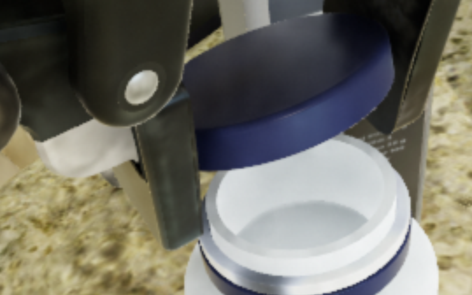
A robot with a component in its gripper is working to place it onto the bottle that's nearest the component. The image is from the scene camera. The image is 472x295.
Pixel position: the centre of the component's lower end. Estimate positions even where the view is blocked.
(268, 105)

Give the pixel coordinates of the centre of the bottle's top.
(297, 190)

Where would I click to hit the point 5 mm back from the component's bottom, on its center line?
(260, 76)

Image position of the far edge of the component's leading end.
(268, 61)

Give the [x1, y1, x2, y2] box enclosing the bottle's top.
[205, 130, 396, 259]

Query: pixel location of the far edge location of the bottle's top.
(291, 132)

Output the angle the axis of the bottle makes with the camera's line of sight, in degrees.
48.6

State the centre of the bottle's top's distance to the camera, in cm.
12.9 cm

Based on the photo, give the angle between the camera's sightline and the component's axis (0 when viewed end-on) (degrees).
67.1

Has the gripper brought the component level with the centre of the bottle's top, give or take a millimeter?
no

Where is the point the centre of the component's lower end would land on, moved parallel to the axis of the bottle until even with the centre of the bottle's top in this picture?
(278, 187)

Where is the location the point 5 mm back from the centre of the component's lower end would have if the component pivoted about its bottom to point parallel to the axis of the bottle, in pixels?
(265, 78)

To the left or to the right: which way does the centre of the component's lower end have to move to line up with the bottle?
right

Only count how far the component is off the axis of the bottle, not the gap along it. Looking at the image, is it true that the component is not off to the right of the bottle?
Yes

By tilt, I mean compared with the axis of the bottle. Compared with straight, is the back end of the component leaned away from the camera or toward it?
Away from the camera

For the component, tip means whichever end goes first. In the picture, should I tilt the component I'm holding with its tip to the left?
Yes

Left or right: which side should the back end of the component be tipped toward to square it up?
Right

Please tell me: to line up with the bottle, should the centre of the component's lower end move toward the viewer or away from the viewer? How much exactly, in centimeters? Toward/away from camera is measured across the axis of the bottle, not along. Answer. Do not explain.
0.15 cm toward
